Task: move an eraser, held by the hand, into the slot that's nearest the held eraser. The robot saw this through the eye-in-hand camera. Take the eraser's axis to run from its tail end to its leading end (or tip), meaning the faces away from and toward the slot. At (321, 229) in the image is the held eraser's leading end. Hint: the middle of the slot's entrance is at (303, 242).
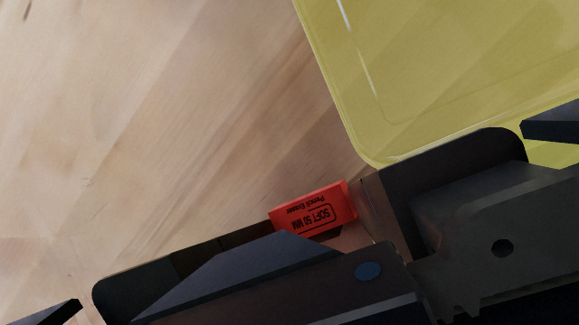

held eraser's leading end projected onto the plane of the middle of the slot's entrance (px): (322, 233)

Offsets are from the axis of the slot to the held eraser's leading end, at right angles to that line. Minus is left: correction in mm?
-11.3 mm

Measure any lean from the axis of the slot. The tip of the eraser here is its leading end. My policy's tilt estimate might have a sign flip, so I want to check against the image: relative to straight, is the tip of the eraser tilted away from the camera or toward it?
The tip is tilted toward the camera.

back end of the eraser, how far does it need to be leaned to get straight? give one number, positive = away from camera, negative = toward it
-11°
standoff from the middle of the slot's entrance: 2.4 mm
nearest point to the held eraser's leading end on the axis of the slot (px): (302, 239)
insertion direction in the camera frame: [0.42, 0.87, 0.26]
